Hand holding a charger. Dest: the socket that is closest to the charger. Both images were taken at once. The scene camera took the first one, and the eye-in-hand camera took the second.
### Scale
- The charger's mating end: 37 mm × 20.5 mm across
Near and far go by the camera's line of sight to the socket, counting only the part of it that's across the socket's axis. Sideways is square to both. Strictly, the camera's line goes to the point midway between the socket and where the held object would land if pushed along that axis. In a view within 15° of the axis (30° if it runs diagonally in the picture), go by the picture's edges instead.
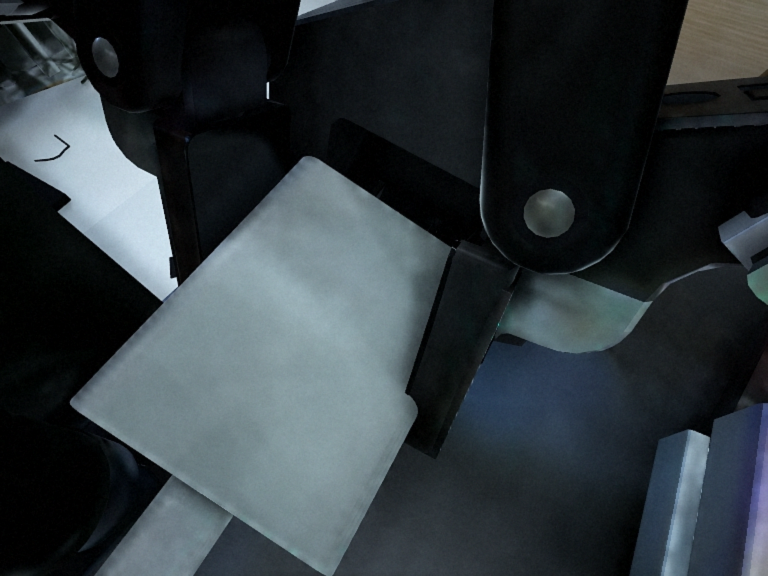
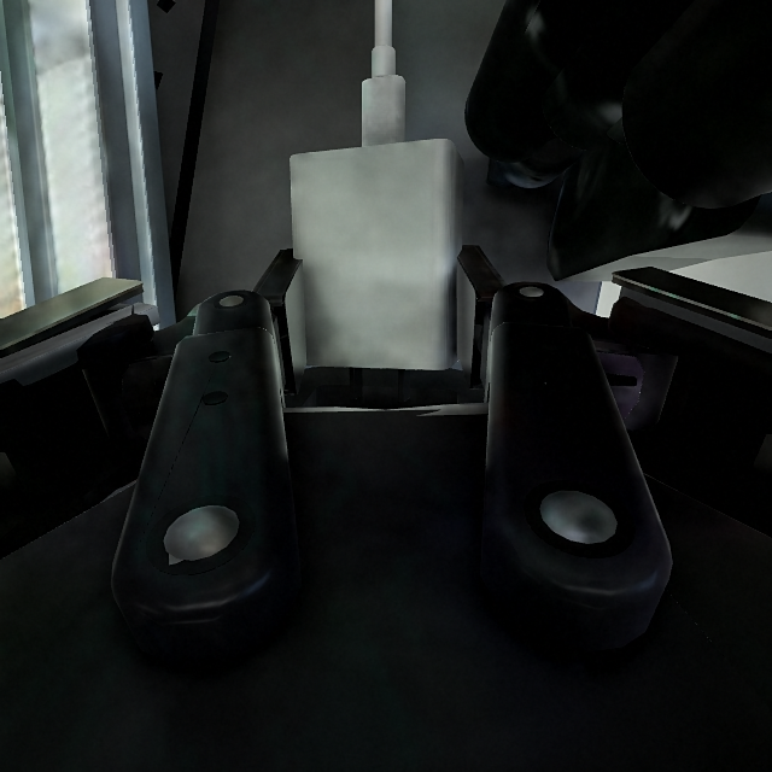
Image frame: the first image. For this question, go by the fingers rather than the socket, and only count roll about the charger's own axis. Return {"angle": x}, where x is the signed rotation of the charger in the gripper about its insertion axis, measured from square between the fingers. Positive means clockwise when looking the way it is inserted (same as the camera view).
{"angle": 18}

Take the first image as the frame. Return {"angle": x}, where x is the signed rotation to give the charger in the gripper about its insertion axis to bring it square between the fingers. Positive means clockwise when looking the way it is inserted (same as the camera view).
{"angle": -18}

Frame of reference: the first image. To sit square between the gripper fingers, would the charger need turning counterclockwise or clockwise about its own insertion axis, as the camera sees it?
Counterclockwise

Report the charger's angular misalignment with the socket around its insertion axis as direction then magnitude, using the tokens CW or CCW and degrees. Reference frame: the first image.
CW 10

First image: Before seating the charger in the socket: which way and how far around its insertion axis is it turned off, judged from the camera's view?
clockwise 10°

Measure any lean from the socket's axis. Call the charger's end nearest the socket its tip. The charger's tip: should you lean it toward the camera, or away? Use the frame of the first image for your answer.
away

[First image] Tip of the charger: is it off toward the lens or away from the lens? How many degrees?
Toward the lens, 11°
